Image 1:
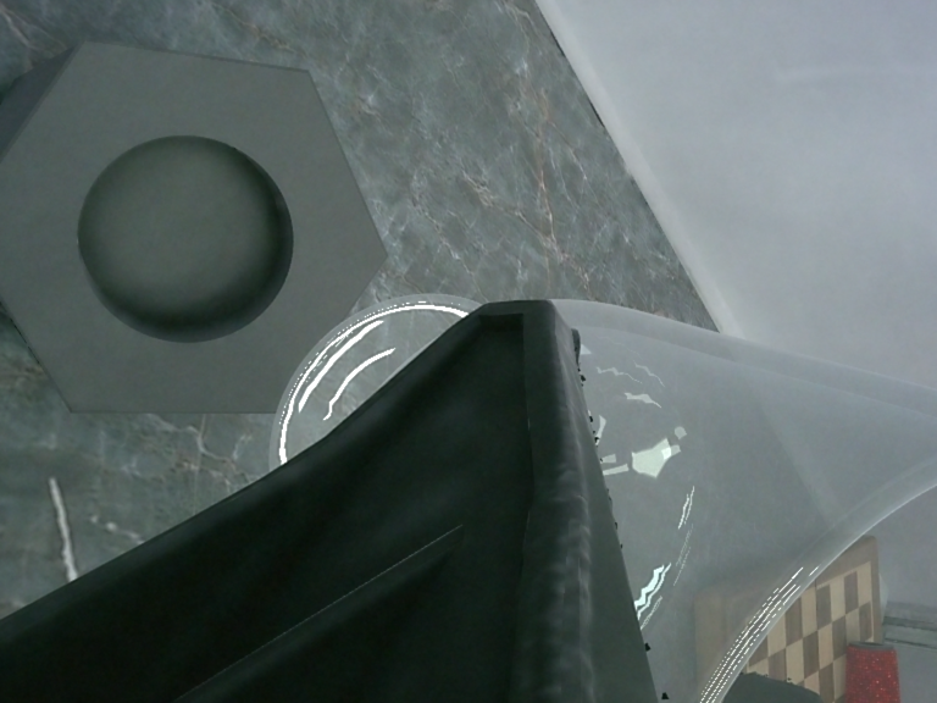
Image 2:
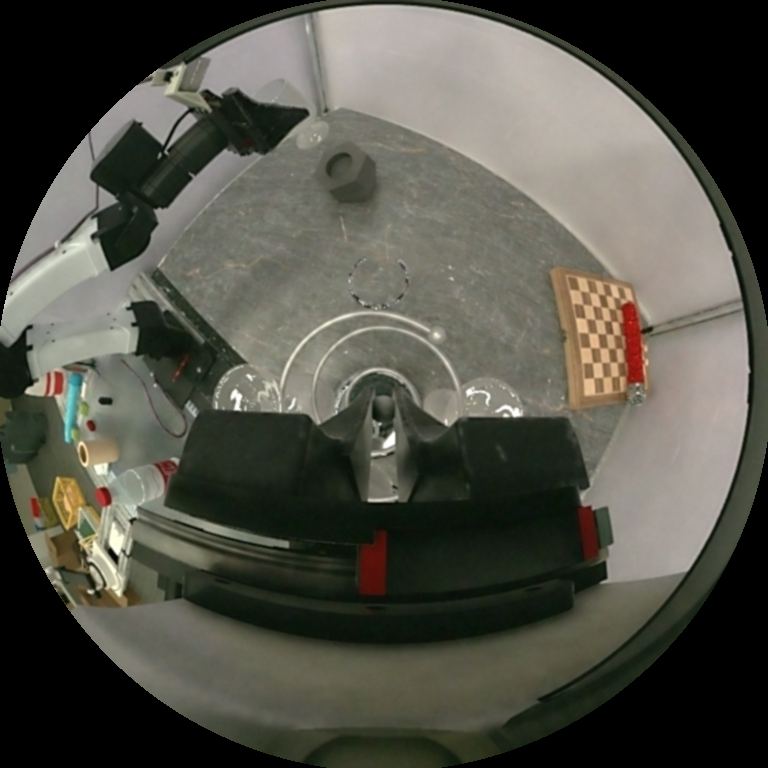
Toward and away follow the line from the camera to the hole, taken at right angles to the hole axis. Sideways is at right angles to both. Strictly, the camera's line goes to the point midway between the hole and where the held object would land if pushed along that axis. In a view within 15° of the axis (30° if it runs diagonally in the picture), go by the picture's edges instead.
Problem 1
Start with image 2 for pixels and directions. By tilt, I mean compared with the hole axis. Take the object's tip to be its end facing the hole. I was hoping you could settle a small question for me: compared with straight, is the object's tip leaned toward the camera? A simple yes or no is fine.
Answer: Yes

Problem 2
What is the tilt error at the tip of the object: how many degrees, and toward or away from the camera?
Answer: 2° toward the camera

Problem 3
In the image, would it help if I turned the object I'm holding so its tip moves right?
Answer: Yes

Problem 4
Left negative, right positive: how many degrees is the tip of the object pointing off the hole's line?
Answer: -5°

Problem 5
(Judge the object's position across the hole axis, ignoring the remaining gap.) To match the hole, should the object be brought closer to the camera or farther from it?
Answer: Farther

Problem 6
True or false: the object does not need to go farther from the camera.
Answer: False

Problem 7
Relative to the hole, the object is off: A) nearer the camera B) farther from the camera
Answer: A

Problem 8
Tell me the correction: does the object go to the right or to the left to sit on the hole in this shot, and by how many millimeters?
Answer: To the left, 15.4 millimeters
